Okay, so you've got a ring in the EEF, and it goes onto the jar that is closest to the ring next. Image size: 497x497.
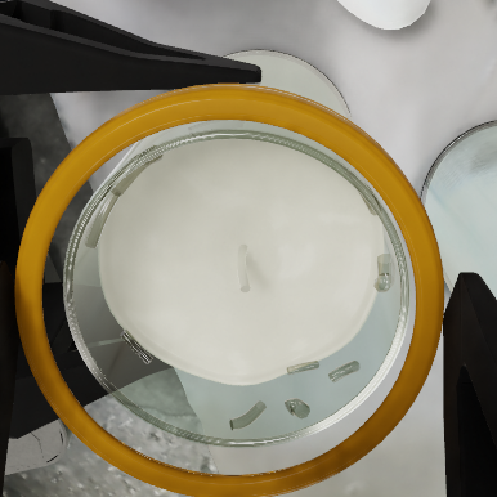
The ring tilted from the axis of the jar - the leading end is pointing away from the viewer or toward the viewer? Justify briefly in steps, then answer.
If it were straight, the ring would be seen about 24° from end-on
It's seen about 17° from end-on
Its back end leans 24 - 17 = 7° toward the viewer, so its leading end points away from the viewer
=> Away

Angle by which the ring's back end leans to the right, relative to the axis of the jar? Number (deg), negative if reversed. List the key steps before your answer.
Leading end at (229, 297)
10 mm back along its center line: (226, 315)
If it were straight, that would be at (224, 322)
The difference has a component of 0.3 px to the right
At about 5.99 px/mm, that's 0.3 / 5.99 = 0.1 mm
Its back end leans asin(0.1 / 10) = 1° that way, so its leading end points to the left
=> 1

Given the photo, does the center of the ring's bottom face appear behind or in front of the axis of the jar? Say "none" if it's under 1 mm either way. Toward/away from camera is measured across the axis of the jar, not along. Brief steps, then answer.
Leading end at (229, 297), jar at (234, 304)
Gap along the axis ≈ 12.1 mm
Pushed straight on, it lands at (233, 272)
Its miss has a component of 31.1 px toward the viewer
Scale that way ≈ 4.7 px/mm
Offset = 31.1 / 4.7 = 6.6 mm
=> In front

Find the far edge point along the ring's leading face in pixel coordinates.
(200, 479)

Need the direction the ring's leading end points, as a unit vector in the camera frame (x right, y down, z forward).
[0.02, -0.33, 0.94]
